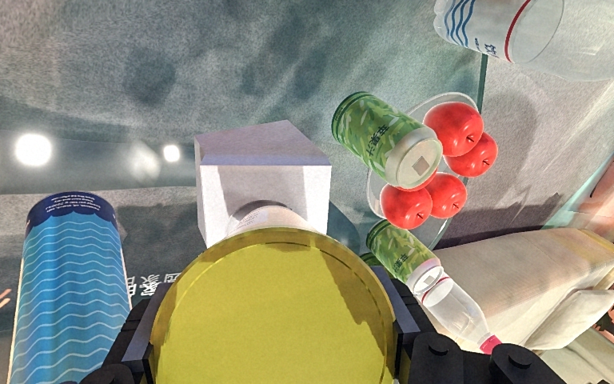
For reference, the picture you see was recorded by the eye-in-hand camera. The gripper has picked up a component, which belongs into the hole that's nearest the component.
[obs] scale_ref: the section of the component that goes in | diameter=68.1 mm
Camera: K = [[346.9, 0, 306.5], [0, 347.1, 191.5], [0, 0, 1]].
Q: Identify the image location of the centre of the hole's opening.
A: [264, 235]
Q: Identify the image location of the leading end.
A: [272, 245]
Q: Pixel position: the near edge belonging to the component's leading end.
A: [271, 205]
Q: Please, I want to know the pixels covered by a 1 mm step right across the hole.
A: 1.1
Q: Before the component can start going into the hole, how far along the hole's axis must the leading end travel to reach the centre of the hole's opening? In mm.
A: 16 mm
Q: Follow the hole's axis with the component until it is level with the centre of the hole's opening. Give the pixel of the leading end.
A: [272, 235]
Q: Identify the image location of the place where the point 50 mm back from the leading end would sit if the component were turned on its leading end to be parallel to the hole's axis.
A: [274, 283]
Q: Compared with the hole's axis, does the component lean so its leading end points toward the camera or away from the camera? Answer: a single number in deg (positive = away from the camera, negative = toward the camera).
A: 24
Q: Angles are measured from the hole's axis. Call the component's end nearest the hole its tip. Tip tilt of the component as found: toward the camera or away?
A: As found, the tip is tilted 24° away from the camera.
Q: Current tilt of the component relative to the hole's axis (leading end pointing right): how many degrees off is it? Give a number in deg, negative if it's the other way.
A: 0
